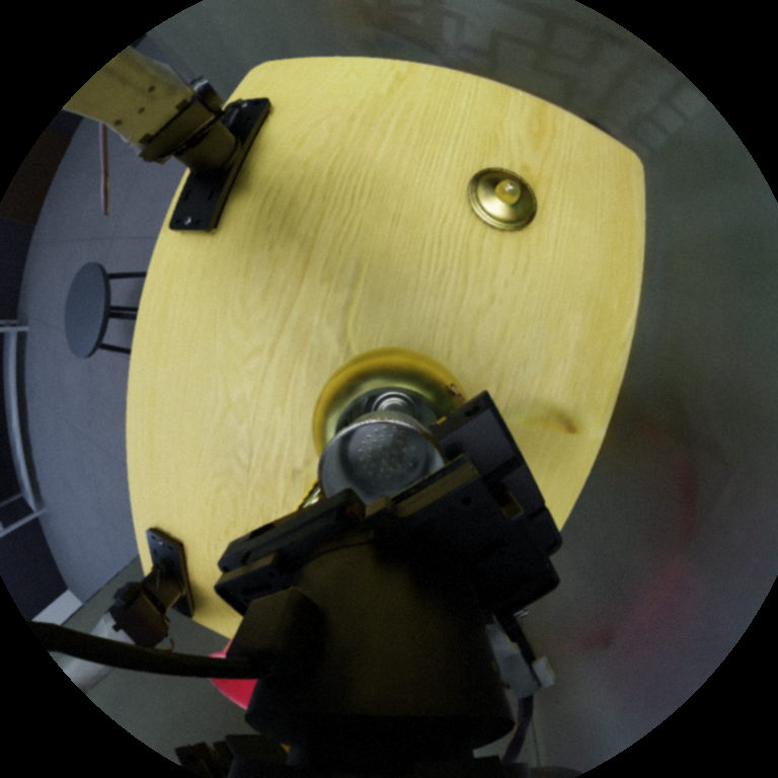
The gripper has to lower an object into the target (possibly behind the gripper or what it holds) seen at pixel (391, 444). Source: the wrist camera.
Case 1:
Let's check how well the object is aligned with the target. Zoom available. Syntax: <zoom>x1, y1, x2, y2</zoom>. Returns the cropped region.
<zoom>240, 310, 490, 560</zoom>
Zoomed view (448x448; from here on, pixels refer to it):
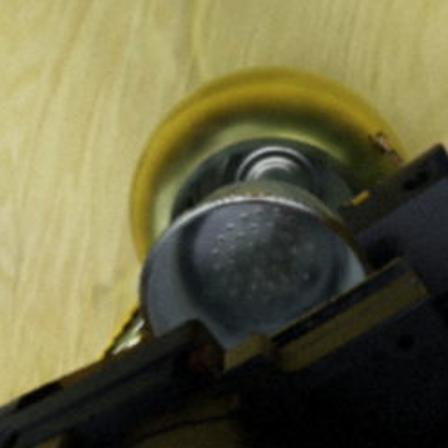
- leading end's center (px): (262, 259)
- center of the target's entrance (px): (271, 241)
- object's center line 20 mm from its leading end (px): (260, 280)
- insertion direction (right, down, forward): [0.04, -0.14, 0.99]
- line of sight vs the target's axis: 19°
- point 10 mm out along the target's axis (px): (270, 250)
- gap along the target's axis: 1.7 mm
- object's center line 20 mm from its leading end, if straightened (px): (259, 279)
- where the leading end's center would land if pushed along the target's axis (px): (262, 258)
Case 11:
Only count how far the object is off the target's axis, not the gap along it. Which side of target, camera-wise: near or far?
Far.
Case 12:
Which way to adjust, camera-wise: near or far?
Near.
